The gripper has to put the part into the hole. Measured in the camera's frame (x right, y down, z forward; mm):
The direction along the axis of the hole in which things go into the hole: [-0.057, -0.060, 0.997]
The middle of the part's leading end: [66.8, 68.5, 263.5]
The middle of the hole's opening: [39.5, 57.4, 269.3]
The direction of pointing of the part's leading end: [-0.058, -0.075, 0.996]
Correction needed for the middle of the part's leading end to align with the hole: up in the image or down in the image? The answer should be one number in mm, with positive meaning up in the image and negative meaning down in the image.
10.7

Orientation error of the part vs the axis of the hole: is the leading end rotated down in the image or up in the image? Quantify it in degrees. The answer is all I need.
up, 1 deg

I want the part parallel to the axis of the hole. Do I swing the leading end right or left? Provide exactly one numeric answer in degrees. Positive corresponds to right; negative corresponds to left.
0

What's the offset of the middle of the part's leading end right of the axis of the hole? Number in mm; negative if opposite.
26.9
